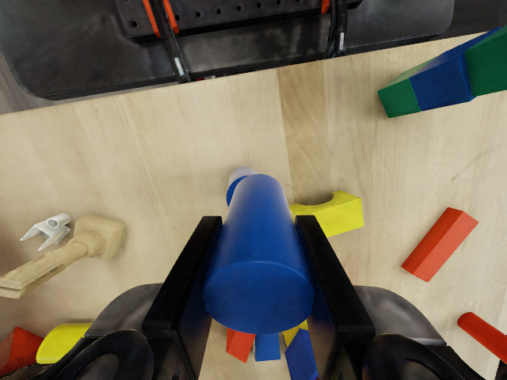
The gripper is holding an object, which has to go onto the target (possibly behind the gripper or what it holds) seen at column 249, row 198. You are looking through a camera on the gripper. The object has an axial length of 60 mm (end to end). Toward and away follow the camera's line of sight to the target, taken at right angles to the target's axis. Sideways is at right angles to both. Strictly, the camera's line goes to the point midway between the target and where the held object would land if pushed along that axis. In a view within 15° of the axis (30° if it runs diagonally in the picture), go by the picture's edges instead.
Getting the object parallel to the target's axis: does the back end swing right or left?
Right
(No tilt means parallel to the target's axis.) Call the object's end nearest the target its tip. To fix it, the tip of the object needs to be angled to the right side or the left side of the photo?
It needs to be angled to the left side.
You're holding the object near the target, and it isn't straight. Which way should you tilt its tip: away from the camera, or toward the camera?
away
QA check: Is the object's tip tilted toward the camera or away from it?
The tip is tilted 7° toward the camera.
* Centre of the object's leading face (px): (259, 197)
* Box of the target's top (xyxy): [226, 175, 272, 219]
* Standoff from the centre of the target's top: 8.9 mm
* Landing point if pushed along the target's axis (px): (257, 193)
